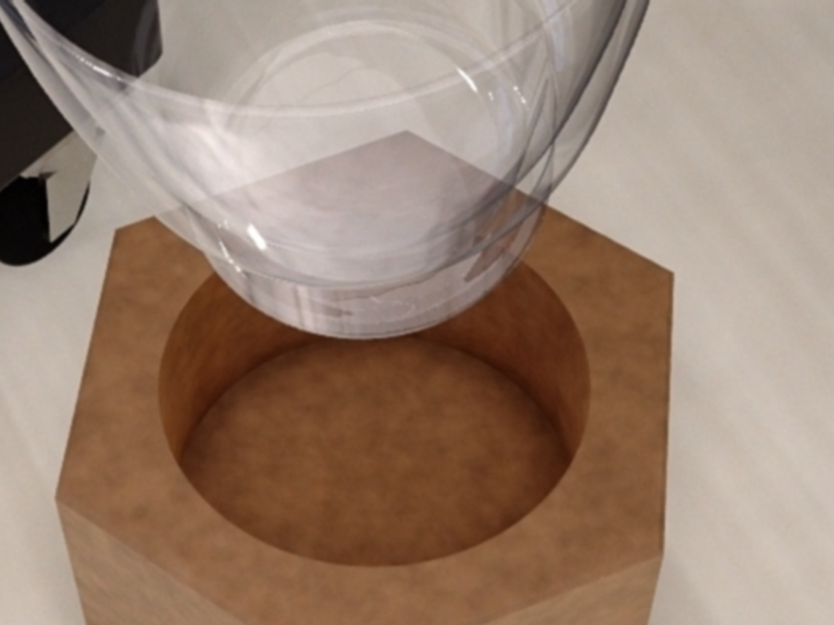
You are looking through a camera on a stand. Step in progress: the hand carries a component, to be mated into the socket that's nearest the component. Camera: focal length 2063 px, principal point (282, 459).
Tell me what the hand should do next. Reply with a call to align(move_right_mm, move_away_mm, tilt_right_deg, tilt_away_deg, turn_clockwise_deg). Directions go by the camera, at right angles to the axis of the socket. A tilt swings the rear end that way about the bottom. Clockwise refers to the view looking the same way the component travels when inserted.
align(0.7, -13.1, 4, 14, 0)
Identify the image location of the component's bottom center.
(368, 174)
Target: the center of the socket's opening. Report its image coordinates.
(373, 380)
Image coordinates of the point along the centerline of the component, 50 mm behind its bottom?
(343, 15)
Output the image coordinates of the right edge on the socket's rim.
(590, 378)
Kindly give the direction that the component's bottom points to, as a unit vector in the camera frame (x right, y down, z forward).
[0.11, 0.33, 0.94]
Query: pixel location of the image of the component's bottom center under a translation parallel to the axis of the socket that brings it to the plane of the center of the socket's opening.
(369, 322)
